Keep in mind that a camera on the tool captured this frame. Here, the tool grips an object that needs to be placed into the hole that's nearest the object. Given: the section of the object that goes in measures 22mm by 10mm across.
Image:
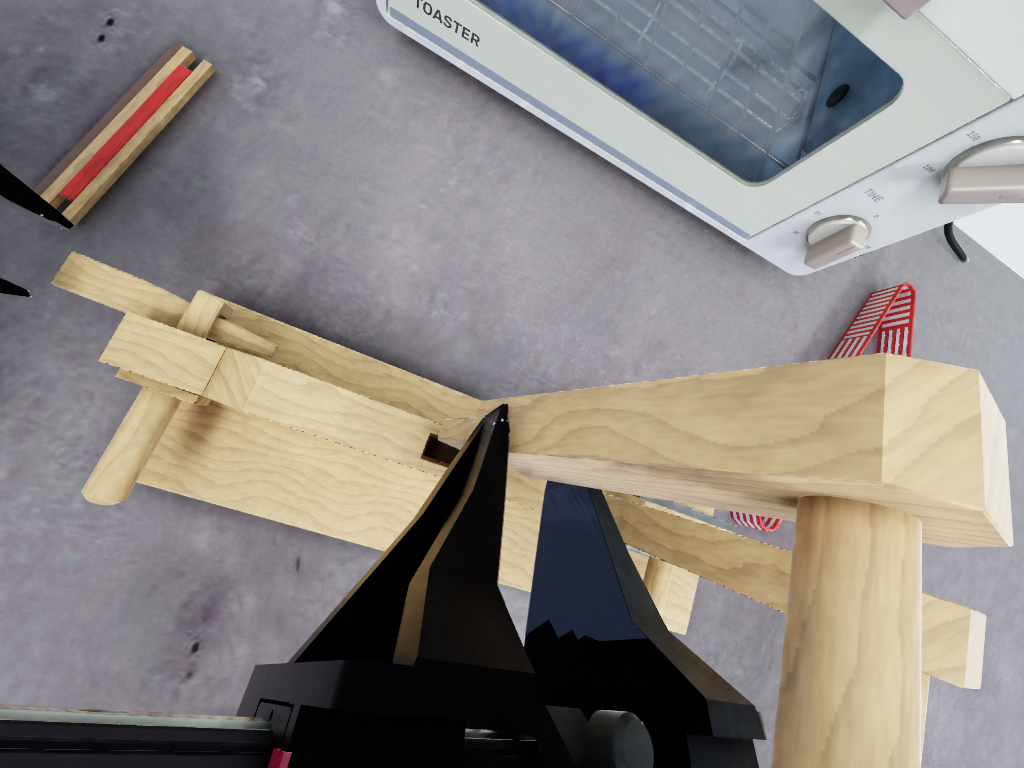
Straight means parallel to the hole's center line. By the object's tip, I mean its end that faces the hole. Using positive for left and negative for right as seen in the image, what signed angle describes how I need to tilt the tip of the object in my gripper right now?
-16.1°

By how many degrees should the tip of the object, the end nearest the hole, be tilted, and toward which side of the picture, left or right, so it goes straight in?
16.1° to the right

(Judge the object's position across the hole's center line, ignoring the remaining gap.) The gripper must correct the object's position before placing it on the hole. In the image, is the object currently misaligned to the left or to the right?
To the right

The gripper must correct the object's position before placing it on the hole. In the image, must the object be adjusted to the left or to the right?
To the left

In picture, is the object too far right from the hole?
Yes

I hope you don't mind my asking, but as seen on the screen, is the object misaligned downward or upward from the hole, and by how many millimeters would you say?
Upward, 7.3 mm

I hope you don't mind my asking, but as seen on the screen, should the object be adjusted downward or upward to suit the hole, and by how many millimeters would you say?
Downward, 7.3 mm

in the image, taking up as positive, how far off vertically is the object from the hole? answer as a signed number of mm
+7.3 mm

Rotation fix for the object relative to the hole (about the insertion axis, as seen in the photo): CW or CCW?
CCW

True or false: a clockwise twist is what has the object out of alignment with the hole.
True

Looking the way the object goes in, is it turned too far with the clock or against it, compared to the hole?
With it
